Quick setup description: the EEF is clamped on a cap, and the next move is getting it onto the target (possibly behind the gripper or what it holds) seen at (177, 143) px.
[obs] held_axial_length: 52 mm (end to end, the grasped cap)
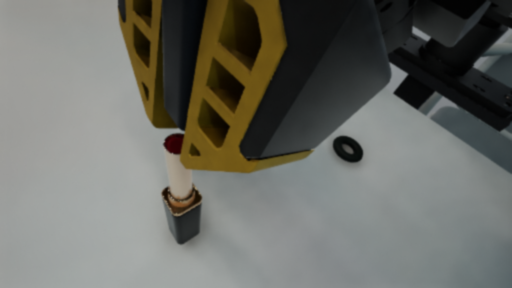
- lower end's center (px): (192, 111)
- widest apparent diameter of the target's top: 29 px
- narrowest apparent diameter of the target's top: 22 px
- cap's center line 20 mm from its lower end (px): (197, 57)
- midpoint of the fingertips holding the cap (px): (177, 145)
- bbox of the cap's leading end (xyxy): [160, 92, 223, 133]
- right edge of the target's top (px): (192, 142)
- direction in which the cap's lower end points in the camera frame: [-0.26, 0.62, 0.74]
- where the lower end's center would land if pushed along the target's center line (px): (192, 128)

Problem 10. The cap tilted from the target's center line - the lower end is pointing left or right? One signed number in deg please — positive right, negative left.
-4

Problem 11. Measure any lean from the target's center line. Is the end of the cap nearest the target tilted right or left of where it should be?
left

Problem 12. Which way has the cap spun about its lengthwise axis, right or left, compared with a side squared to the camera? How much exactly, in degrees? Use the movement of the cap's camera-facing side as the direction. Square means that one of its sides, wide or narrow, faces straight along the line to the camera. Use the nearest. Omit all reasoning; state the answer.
32 deg right

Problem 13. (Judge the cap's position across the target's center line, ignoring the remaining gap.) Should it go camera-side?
Yes.

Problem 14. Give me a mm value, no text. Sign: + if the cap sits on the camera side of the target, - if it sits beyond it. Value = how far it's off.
-6
